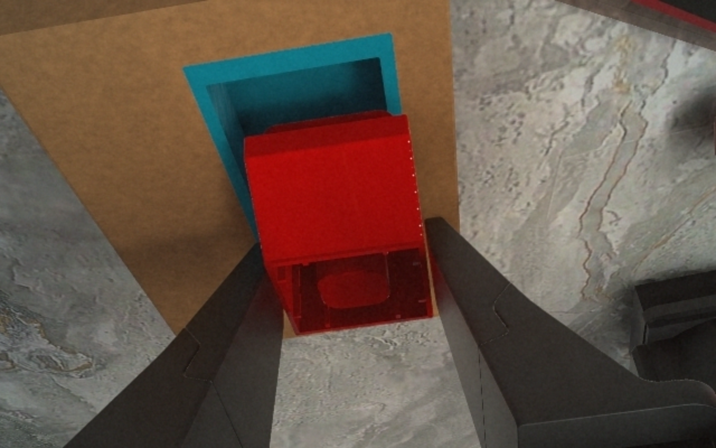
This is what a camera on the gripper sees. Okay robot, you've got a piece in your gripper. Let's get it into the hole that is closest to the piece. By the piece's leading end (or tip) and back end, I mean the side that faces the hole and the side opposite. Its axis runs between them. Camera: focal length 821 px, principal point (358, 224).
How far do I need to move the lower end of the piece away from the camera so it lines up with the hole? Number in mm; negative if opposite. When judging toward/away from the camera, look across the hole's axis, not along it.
-8
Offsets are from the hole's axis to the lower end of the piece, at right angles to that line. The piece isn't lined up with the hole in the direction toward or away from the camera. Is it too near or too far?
Too far
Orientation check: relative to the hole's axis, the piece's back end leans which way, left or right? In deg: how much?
left, 1°
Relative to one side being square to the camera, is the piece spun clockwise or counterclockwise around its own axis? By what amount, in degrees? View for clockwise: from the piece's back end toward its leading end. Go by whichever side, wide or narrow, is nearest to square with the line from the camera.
counterclockwise, 5°
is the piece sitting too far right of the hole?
yes
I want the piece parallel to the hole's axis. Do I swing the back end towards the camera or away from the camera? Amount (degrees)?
0°
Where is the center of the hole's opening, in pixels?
(320, 176)
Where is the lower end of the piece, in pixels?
(346, 200)
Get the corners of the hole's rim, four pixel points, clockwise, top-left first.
(204, 85), (379, 56), (407, 243), (277, 263)
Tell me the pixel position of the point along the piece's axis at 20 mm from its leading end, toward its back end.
(353, 276)
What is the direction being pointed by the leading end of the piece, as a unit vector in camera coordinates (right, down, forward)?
[-0.08, -0.83, 0.56]
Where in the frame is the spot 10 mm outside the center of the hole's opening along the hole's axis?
(324, 213)
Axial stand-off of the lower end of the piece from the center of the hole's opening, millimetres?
1 mm
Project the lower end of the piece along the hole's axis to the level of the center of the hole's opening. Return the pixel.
(346, 196)
